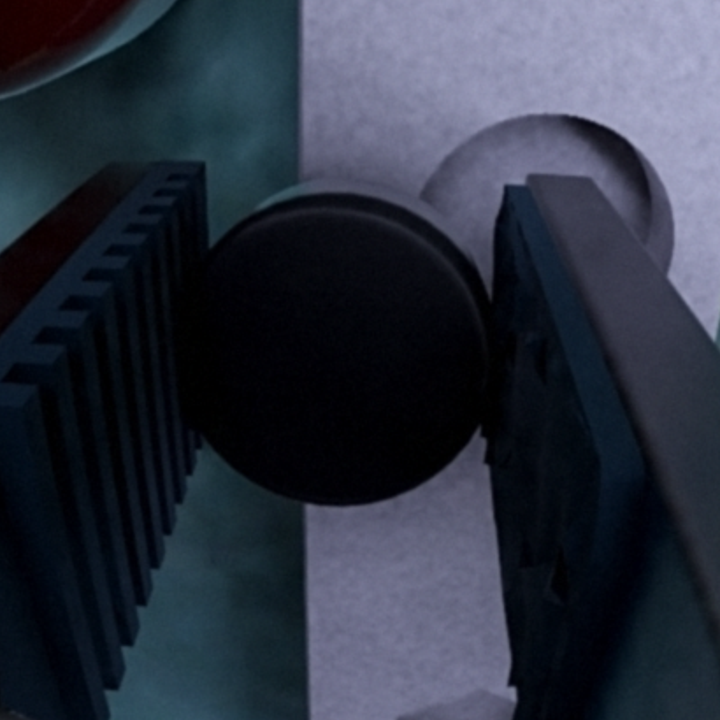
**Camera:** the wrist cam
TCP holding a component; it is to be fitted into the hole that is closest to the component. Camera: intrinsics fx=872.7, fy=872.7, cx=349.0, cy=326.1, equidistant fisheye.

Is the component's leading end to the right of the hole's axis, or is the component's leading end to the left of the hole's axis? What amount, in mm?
19.5 mm left

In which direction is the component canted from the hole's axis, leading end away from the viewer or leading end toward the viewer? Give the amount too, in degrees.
12° away

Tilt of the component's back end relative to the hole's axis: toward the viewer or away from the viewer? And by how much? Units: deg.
12° toward

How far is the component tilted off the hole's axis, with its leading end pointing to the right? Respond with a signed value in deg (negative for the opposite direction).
-2

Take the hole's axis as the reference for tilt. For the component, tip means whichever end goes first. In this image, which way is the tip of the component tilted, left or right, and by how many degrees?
Left, 2 degrees

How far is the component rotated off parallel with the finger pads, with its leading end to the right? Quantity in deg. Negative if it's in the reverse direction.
0

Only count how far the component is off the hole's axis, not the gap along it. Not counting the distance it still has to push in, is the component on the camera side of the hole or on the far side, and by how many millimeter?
On the far side, 1.4 mm.

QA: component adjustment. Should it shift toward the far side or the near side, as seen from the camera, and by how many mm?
Near side, 1.4 mm
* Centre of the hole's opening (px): [544, 247]
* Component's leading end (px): [344, 319]
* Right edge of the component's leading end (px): [485, 299]
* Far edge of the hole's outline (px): [553, 367]
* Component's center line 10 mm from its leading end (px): [337, 347]
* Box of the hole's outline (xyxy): [407, 113, 674, 368]
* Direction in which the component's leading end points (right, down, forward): [0.05, -0.23, 0.97]
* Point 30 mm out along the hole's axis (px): [611, 408]
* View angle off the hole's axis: 23°
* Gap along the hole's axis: 7.3 mm
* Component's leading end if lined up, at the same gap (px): [556, 276]
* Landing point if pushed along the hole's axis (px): [348, 288]
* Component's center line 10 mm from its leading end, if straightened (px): [337, 373]
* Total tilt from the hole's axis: 12°
